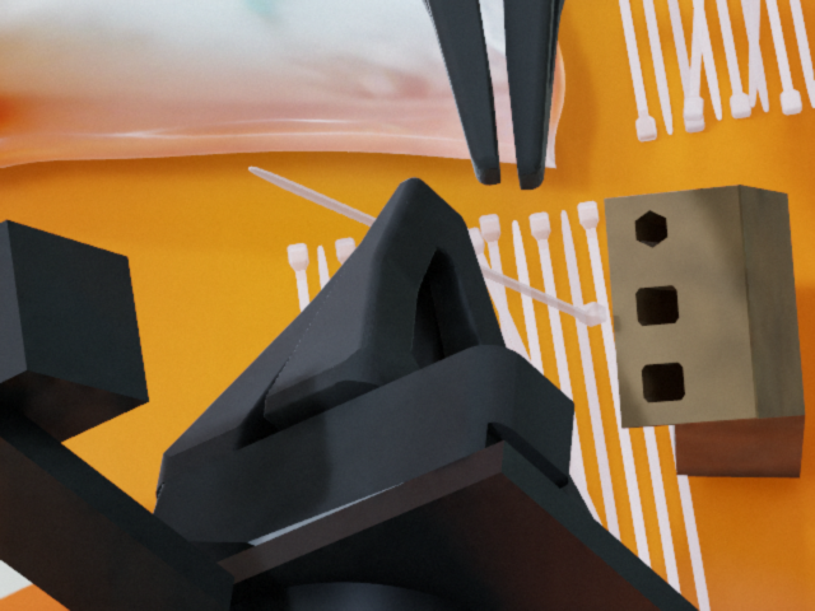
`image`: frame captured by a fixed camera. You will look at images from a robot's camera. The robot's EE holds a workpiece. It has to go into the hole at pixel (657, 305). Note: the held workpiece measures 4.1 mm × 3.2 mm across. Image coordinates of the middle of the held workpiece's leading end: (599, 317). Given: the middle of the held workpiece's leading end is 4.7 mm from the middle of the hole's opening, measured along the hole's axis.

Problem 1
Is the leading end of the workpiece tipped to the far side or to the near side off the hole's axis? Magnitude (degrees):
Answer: 20° to the near side
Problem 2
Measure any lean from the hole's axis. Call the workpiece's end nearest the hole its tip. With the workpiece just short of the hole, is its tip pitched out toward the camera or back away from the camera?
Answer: Out toward the camera
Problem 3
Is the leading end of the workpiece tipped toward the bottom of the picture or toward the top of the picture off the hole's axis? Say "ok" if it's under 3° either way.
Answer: Down
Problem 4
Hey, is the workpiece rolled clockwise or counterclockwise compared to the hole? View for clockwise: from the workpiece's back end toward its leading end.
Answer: Counterclockwise
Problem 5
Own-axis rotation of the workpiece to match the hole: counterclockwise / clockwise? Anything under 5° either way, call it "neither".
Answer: Clockwise
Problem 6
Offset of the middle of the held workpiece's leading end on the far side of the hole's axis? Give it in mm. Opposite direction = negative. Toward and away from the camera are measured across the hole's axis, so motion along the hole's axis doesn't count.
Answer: 10
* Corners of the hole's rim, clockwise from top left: (635, 288), (676, 284), (679, 322), (638, 326)
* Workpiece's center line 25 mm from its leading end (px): (518, 281)
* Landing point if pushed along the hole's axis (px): (606, 317)
